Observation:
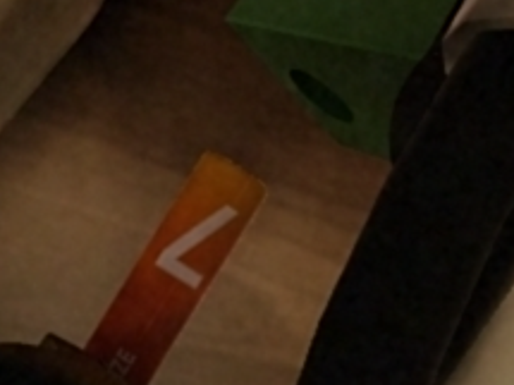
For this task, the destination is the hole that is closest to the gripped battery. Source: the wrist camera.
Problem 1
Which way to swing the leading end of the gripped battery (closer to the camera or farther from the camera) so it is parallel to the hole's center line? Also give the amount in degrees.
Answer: 4 degrees farther
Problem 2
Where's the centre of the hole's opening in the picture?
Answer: [321, 96]
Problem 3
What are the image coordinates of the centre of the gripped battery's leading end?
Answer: [238, 170]
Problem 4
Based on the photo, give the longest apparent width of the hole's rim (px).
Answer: 81
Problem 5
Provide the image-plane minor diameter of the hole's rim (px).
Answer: 22
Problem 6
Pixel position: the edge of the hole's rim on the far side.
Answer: [314, 104]
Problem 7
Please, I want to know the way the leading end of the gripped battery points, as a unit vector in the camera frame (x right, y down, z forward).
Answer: [0.53, -0.84, -0.12]
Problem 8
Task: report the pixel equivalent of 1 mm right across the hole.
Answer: 7.4
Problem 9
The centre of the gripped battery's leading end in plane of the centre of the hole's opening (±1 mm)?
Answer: No
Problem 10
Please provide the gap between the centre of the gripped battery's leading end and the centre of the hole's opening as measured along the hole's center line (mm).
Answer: 14.9
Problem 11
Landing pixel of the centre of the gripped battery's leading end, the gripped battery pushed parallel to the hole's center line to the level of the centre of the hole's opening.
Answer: [308, 81]
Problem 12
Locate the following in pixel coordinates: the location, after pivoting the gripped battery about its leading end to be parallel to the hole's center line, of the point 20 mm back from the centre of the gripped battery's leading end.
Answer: [145, 288]
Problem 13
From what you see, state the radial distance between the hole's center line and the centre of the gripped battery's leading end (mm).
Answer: 3.2
